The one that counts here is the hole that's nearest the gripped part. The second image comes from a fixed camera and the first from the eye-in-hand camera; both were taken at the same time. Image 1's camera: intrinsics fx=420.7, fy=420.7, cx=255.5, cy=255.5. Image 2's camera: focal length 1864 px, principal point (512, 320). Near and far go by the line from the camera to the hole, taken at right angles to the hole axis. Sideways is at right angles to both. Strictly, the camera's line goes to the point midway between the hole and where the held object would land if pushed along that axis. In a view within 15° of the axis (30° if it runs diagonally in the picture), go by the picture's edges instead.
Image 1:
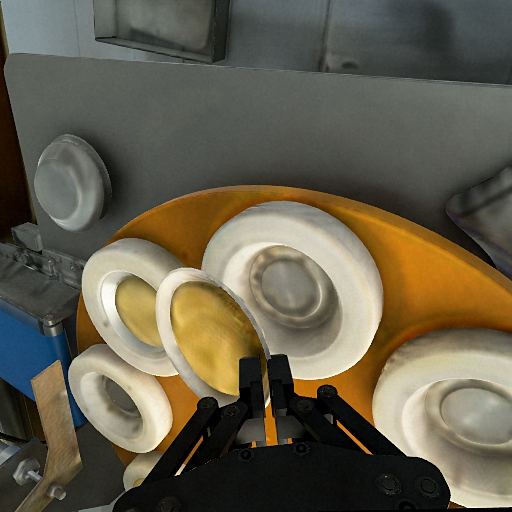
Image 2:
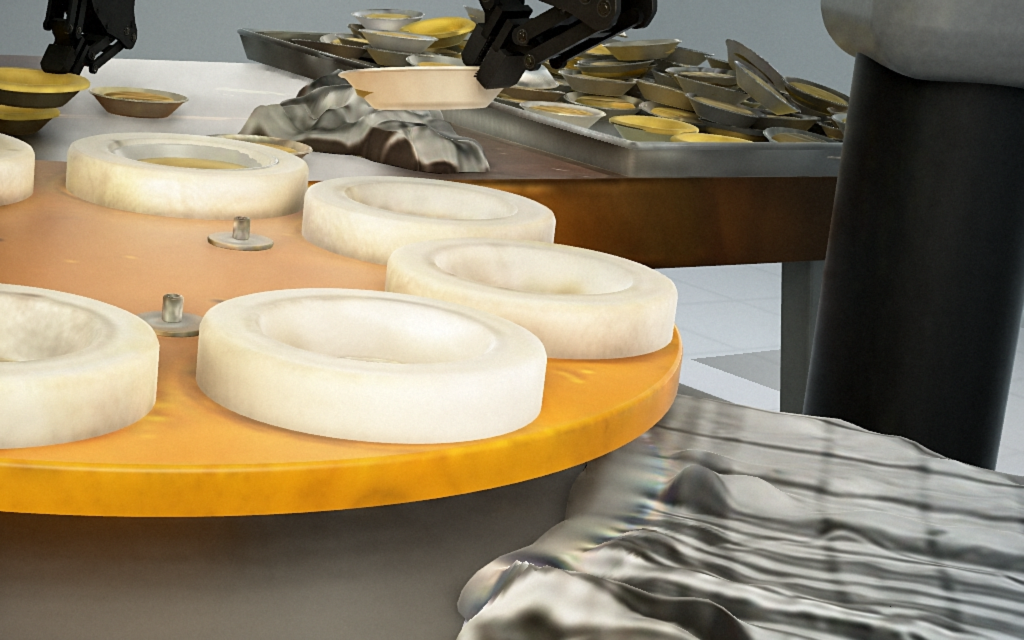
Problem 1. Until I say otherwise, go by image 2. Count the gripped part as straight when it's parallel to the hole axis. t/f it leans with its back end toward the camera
false

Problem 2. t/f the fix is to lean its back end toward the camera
true

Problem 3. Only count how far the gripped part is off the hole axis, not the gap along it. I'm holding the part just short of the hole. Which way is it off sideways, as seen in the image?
Left.

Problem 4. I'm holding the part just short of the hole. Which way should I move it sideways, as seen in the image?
Right.

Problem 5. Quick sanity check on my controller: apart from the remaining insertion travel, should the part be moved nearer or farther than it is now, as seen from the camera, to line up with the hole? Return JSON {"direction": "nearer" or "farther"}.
{"direction": "nearer"}

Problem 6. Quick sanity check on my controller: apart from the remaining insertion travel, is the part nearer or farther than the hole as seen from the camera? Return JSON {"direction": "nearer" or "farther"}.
{"direction": "farther"}

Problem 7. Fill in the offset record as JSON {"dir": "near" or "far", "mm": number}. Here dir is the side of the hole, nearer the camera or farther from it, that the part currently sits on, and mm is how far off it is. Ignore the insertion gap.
{"dir": "far", "mm": 8.5}

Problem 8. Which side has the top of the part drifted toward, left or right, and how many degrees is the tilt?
Left, 7°

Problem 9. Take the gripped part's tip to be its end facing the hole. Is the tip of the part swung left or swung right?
It's swung right.
